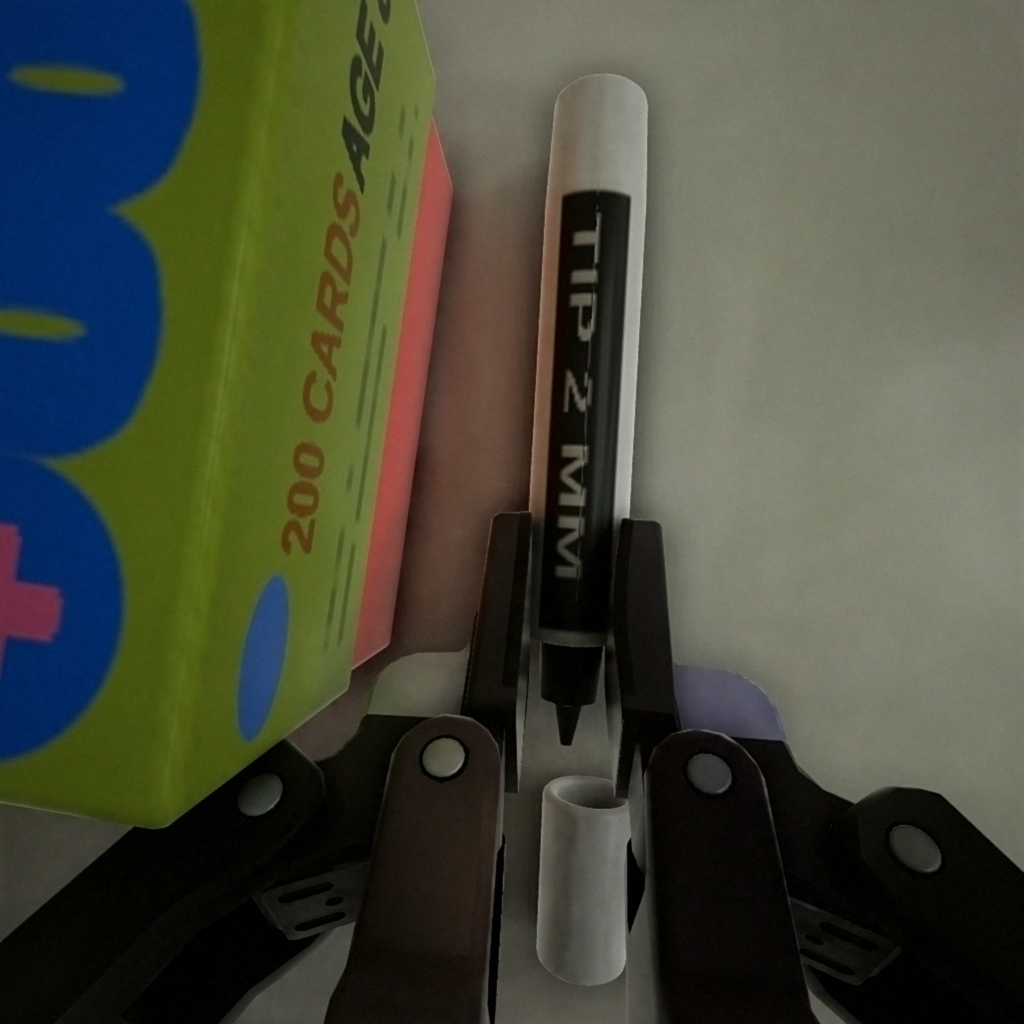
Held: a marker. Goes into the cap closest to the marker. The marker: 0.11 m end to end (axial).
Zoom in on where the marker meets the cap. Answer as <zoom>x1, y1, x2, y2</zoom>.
<zoom>380, 510, 770, 900</zoom>
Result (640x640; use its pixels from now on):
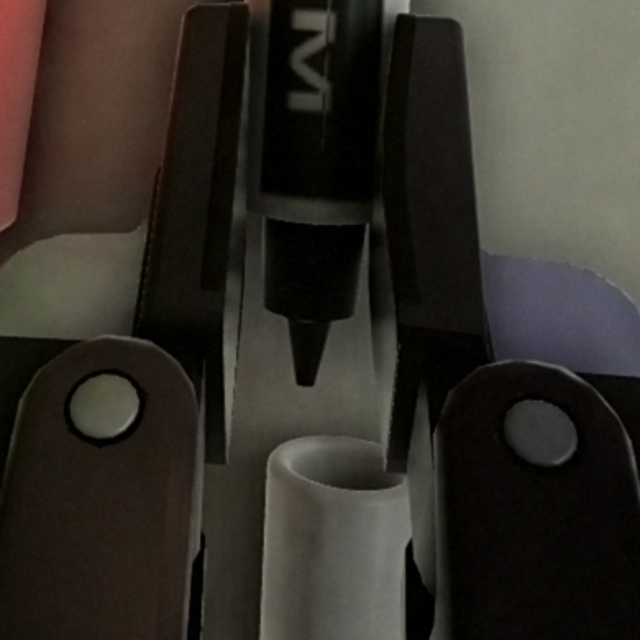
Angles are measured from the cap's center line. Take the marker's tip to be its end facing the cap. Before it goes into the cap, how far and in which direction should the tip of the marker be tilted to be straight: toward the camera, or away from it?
2° toward the camera
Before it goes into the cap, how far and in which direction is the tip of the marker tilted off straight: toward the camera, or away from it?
2° away from the camera
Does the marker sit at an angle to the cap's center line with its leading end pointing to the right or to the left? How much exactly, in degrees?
Right, 1 degree
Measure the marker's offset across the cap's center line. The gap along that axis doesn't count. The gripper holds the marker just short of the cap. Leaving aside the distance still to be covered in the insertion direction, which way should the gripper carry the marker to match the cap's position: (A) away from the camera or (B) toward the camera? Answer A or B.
A
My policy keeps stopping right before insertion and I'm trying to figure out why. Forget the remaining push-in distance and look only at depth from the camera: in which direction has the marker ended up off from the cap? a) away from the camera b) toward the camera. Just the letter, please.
b
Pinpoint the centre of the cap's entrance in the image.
(346, 463)
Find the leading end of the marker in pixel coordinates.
(305, 383)
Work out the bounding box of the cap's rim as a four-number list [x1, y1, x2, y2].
[289, 440, 405, 488]
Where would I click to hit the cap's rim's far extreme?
(347, 441)
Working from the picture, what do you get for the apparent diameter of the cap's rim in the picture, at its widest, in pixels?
117 px
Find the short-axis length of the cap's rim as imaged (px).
44 px
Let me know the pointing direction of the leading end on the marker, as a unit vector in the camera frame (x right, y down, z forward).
[-0.05, 1.00, 0.00]
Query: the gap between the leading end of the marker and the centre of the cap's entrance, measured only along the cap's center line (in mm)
8.2 mm
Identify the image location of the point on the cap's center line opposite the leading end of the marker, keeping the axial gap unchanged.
(352, 383)
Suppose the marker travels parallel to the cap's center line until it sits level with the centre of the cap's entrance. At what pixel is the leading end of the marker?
(299, 463)
